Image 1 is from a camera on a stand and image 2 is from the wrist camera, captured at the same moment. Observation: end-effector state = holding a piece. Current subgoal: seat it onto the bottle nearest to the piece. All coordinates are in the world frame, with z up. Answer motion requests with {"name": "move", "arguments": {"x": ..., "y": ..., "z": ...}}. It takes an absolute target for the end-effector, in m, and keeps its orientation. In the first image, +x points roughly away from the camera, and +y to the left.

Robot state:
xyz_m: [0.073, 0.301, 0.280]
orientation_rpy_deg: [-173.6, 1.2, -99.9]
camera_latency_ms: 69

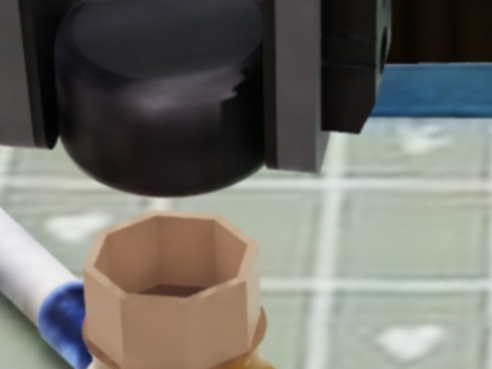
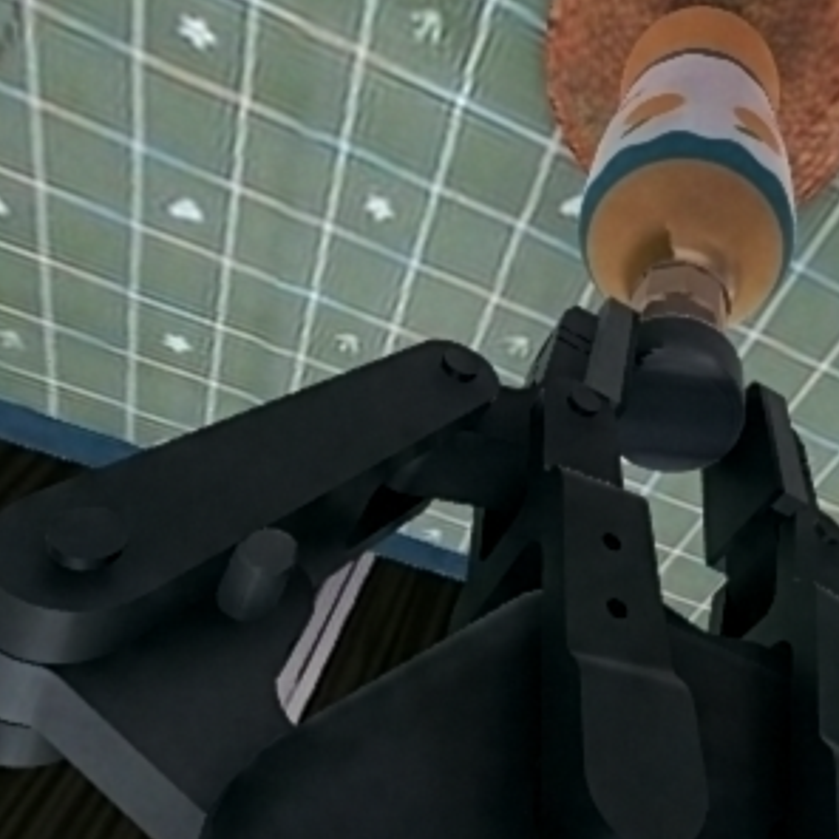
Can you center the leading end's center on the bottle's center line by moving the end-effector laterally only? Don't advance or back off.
{"name": "move", "arguments": {"x": 0.078, "y": 0.302, "z": 0.280}}
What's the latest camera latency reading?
69 ms
